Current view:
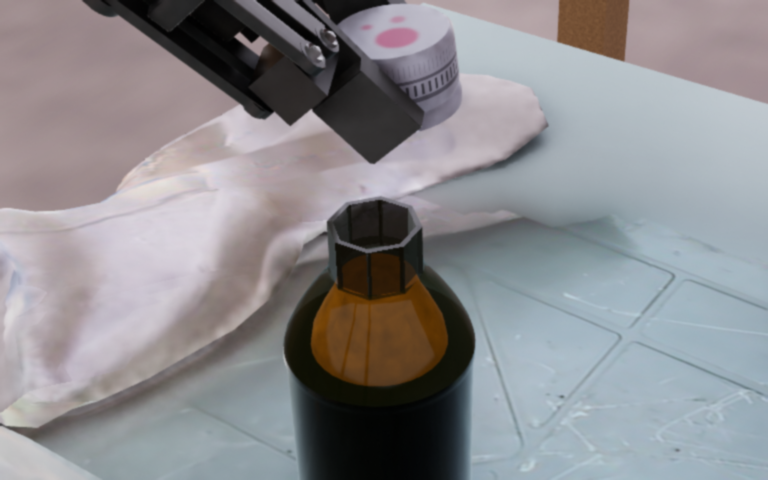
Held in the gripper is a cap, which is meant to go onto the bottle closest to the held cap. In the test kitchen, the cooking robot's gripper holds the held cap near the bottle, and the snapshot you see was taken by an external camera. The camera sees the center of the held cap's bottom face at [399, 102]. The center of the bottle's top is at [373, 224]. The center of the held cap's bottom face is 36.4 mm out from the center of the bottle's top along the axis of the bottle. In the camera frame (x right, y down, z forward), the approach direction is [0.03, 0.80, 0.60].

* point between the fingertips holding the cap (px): [402, 95]
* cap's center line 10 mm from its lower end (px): [394, 64]
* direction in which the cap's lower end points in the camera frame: [0.12, 0.81, 0.57]
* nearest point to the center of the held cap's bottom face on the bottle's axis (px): [368, 97]
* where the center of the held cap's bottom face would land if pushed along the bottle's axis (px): [402, 230]

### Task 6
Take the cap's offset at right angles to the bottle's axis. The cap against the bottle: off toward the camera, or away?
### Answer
toward the camera

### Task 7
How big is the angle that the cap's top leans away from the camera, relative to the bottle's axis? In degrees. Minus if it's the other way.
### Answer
2

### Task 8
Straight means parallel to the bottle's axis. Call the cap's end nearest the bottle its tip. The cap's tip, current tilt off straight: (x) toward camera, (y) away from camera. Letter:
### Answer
x
